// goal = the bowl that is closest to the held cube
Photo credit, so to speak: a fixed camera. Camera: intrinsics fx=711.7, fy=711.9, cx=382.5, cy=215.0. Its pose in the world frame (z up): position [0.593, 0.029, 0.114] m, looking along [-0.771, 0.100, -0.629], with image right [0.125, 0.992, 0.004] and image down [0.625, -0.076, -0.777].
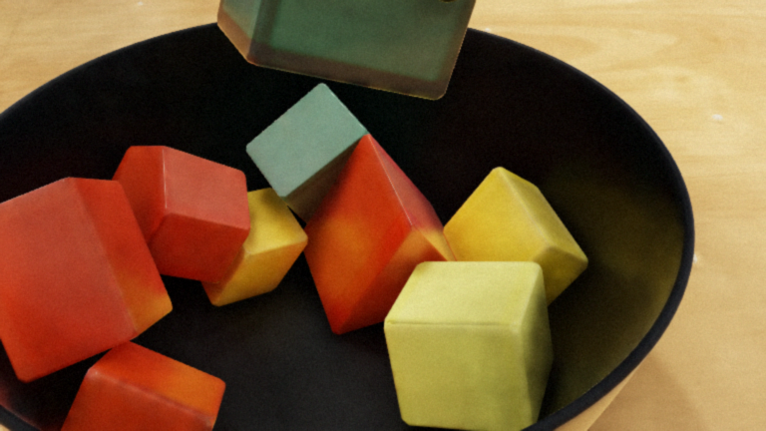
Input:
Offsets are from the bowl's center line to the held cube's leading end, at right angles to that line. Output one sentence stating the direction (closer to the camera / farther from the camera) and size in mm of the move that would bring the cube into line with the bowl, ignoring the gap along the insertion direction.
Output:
Move it 11.2 mm farther from the camera.

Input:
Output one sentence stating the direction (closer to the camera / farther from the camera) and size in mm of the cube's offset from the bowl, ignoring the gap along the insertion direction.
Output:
The cube is 11.2 mm closer to the camera.

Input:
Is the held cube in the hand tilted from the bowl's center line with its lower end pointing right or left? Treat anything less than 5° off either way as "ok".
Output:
left

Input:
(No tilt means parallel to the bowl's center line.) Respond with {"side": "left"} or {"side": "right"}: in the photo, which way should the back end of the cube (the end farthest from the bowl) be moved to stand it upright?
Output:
{"side": "left"}

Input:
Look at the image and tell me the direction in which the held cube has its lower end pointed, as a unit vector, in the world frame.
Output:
[0.22, -0.32, -0.92]

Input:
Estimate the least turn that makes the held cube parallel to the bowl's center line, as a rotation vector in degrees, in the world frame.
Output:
[19, 13, 0]

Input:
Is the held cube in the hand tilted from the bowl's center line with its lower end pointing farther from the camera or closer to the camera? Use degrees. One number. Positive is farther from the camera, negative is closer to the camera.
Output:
-14

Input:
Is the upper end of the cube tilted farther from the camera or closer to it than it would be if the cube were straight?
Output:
farther

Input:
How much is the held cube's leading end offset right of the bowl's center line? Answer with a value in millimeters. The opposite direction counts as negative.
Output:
4.1

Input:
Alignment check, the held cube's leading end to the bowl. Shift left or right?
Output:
left

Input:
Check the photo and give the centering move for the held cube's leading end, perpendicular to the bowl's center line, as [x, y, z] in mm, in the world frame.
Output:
[-11.4, -3.8, 0.0]

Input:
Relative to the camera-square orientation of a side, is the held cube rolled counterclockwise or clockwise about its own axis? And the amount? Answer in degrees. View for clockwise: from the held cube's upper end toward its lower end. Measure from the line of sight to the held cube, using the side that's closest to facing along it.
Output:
24° counterclockwise

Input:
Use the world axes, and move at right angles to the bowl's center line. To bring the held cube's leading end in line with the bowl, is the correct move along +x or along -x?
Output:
-x
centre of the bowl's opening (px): [315, 157]
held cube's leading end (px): [328, 63]
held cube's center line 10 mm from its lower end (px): [342, 13]
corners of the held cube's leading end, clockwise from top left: [213, 23], [388, 61], [444, 103], [247, 65]
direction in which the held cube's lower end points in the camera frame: [-0.30, 0.88, 0.38]
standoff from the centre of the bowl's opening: 29.9 mm
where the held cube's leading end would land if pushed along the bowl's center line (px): [334, 184]
